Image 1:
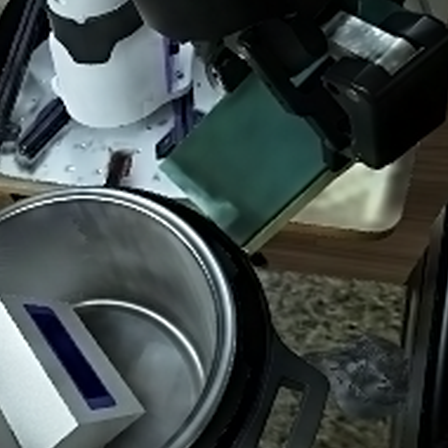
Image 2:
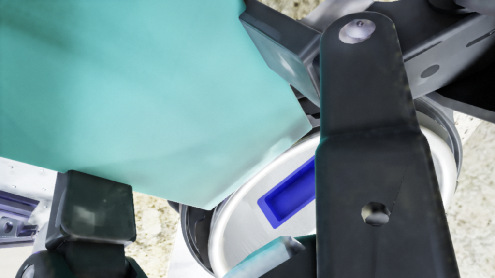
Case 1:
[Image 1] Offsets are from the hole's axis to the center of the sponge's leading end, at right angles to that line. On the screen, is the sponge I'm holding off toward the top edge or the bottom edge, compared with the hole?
top
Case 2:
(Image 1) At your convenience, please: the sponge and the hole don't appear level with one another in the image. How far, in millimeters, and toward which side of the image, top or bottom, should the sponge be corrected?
Toward the bottom, 4.7 mm
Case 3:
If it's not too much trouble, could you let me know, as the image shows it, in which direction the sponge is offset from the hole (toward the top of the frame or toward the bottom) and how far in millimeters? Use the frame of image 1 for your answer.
Toward the top of the frame, 4.7 mm
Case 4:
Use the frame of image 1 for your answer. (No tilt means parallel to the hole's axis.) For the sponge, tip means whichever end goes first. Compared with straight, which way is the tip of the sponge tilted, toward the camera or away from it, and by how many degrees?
Toward the camera, 4.1°
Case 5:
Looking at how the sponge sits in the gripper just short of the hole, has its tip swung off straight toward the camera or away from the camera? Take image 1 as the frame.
Its tip has swung 4.1° toward the camera.
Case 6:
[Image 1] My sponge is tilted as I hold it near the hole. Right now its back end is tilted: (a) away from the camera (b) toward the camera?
a
